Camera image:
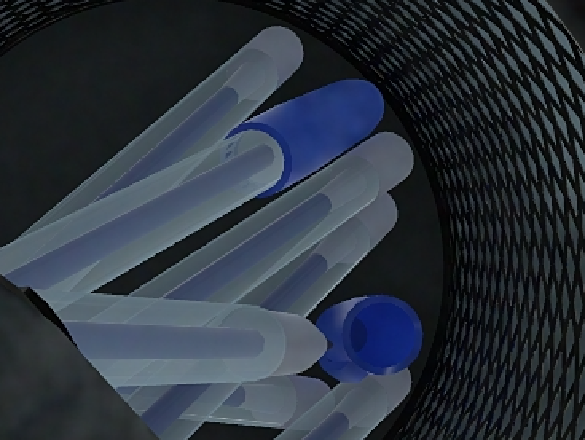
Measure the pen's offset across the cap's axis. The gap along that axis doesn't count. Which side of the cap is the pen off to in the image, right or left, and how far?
Left, 6.3 mm

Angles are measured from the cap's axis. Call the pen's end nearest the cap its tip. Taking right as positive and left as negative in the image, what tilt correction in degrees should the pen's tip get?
-25°

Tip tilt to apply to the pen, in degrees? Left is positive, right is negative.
+25°

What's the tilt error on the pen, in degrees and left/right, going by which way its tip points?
25° right

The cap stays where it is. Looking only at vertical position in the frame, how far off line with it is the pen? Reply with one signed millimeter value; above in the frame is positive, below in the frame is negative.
-1.1 mm

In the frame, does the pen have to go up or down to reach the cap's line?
It has to go up in the frame.
